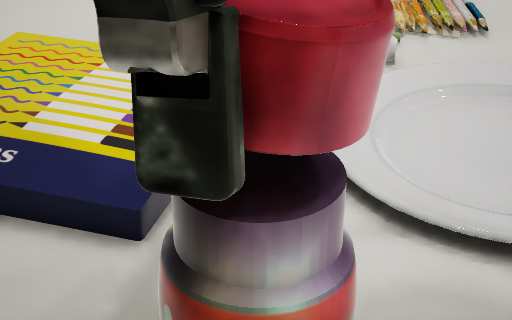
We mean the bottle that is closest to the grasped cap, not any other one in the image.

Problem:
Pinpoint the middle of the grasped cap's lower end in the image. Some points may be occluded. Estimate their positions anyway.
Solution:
(259, 101)

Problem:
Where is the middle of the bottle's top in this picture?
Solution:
(259, 171)

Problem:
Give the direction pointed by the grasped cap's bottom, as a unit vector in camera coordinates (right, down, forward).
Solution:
[-0.15, 0.88, 0.46]

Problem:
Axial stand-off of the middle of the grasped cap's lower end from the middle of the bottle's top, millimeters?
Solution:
18.5 mm

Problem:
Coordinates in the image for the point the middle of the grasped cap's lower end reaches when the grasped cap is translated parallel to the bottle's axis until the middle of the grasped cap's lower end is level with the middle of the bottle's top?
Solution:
(258, 171)

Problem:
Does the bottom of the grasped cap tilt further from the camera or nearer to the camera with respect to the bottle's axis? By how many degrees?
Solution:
nearer, 2°

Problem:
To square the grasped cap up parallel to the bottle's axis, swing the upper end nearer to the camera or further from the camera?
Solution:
nearer

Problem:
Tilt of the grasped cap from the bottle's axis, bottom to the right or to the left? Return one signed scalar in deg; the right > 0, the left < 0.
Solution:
-8

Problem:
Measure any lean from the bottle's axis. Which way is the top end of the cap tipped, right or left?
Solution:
It's tipped right.
